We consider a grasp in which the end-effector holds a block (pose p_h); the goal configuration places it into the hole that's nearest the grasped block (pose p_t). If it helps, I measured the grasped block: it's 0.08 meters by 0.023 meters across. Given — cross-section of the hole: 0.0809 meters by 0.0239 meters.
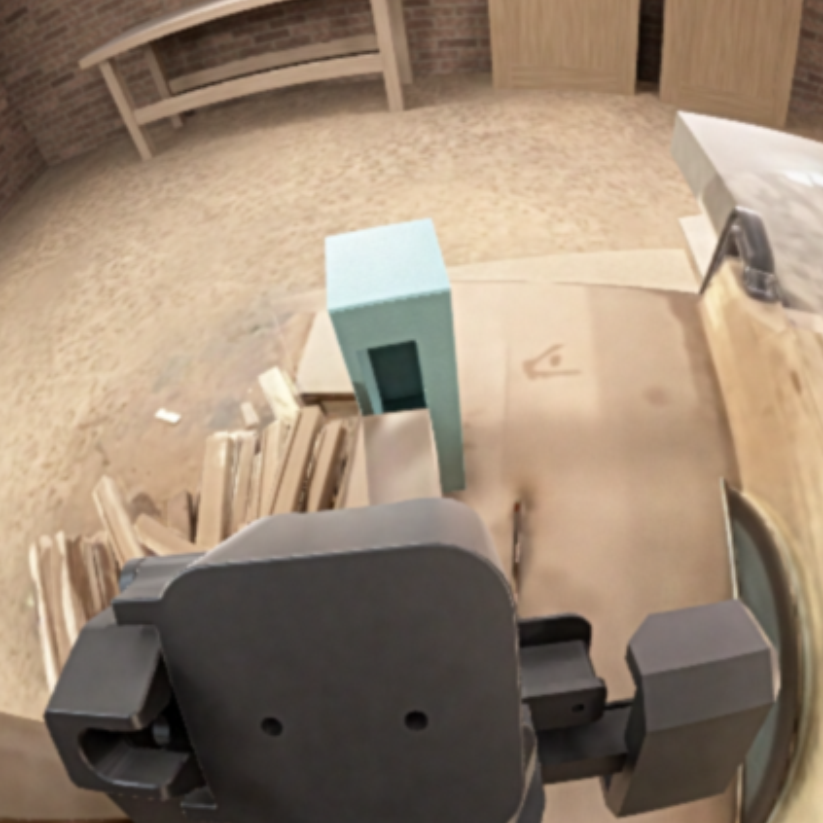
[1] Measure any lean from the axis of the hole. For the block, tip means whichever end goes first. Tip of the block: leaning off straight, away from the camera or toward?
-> Toward
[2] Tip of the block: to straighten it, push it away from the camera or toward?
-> Away
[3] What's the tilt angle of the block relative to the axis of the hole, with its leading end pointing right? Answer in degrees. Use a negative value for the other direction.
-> 3
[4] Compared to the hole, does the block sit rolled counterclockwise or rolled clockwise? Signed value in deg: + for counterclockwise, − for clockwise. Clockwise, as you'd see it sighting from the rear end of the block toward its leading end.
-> 0
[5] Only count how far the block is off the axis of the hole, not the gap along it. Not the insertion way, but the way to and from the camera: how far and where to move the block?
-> 5.2 mm farther from the camera
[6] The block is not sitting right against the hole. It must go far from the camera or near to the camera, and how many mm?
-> Far from the camera, by 5.2 mm.
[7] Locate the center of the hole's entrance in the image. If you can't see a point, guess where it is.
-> [400, 407]
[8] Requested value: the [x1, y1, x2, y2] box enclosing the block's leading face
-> [361, 408, 437, 463]
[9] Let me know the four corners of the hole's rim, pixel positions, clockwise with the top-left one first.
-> [355, 351], [416, 339], [434, 451], [388, 459]
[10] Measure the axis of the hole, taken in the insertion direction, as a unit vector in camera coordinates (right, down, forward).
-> [-0.14, -0.88, 0.45]
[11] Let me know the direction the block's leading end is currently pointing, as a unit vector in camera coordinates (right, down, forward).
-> [-0.10, -0.99, 0.12]
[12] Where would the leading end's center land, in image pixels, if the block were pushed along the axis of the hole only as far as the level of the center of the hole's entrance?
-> [400, 400]
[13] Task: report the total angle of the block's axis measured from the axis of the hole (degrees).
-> 20
